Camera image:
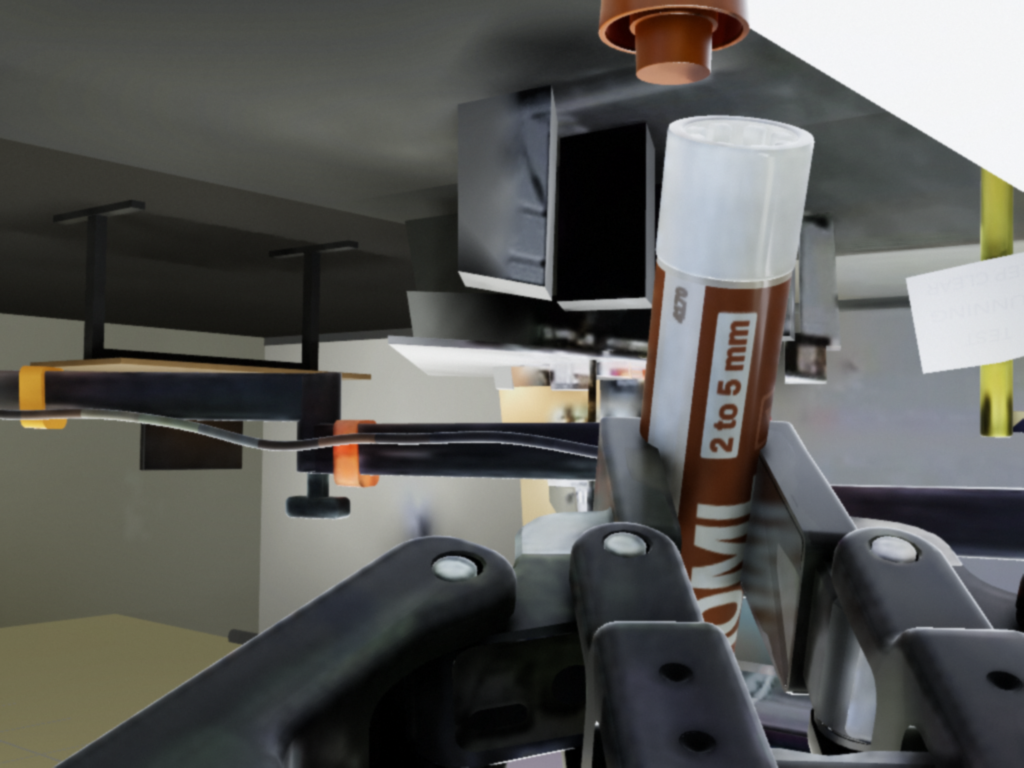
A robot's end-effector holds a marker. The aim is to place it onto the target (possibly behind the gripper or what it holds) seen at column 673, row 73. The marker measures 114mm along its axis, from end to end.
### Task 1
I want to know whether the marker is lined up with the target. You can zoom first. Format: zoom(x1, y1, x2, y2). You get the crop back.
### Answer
zoom(530, 0, 890, 360)
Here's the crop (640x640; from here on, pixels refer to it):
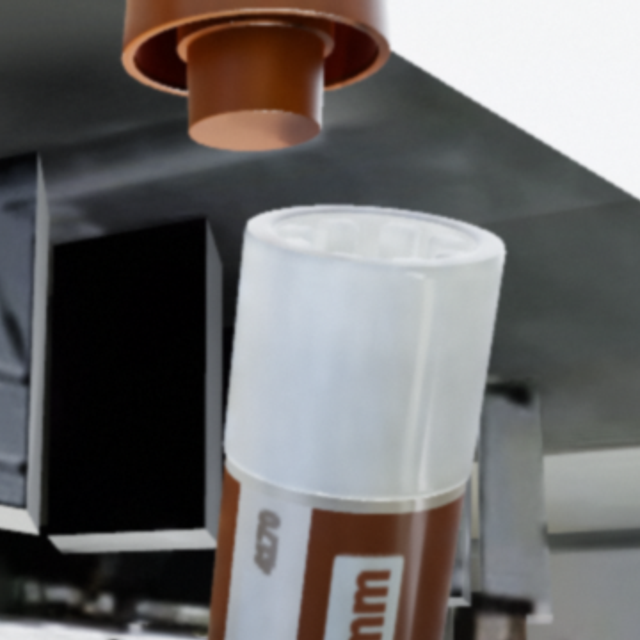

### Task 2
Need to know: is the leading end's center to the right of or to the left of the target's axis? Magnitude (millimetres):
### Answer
8 mm right

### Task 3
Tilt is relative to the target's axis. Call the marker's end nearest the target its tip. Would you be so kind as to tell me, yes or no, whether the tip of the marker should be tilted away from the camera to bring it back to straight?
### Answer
Yes

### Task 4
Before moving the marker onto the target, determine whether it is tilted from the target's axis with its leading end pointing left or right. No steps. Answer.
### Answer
right

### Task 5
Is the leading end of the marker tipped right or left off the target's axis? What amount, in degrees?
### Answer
6° right

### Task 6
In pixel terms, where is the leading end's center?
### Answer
[374, 232]

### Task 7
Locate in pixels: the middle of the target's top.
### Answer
[254, 131]

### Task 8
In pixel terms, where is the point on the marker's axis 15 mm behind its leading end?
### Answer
[348, 439]

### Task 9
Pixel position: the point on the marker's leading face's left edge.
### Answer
[245, 223]

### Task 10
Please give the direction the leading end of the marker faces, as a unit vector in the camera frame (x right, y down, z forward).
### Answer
[0.04, -0.90, -0.43]

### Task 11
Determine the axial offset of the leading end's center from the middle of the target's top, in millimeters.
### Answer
7

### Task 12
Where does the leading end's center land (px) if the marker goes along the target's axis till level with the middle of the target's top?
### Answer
[375, 127]
